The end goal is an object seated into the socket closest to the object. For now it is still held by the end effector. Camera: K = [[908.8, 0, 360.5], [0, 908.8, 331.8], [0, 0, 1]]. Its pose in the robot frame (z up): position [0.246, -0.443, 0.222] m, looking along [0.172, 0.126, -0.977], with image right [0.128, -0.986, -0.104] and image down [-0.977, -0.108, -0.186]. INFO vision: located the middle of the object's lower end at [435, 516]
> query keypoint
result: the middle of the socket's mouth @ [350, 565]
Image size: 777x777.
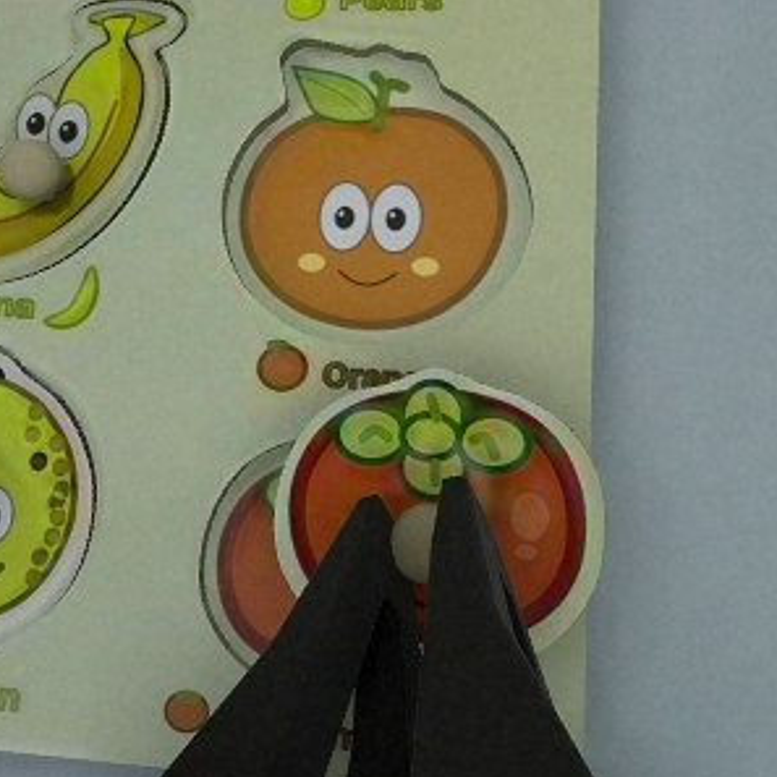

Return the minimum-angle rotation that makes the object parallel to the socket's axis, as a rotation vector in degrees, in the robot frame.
[10, 8, 0]
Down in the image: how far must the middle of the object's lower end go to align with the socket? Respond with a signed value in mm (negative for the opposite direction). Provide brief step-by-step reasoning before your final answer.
Leading end at [435, 516], socket at [350, 565]
Gap along the axis ≈ 13.9 mm
Pushed straight in, it lands at [437, 515]
Its miss has a component of 50.8 px up in the image
Scale that way ≈ 5.78 px/mm
Offset = 50.8 / 5.78 = 8.8 mm
Answer: 8.8
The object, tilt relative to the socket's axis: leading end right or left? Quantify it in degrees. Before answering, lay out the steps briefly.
Leading end at [435, 516]
10 mm back along its center line: [420, 524]
If it were straight, that would be at [433, 517]
The difference has a component of 12.9 px left
At about 6.59 px/mm, that's 12.9 / 6.59 = 2.0 mm
Its tail end leans asin(2.0 / 10) = 12° that way, so its leading end points right
Answer: 12 degrees right
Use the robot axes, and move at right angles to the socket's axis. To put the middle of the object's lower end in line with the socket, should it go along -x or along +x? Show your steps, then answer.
Move right ≈ -15.4 mm, along [0.13, -0.99, 0.00]
Move down in the image ≈ 8.8 mm, along [-0.99, -0.13, 0.00]
x: -15.4 × 0.13 + 8.8 × -0.99 = -10.7 mm
Answer: -x
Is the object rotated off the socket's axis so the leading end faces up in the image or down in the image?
up
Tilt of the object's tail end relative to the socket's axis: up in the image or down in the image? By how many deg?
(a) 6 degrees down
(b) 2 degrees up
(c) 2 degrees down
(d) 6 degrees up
a
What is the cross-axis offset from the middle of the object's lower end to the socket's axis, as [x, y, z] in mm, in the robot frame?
[-10.7, 14.1, 0.0]
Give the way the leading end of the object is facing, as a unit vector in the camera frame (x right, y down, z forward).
[0.30, 0.07, 0.95]
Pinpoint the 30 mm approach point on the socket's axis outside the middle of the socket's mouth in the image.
[327, 579]
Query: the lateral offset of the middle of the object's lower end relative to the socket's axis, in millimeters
17.7
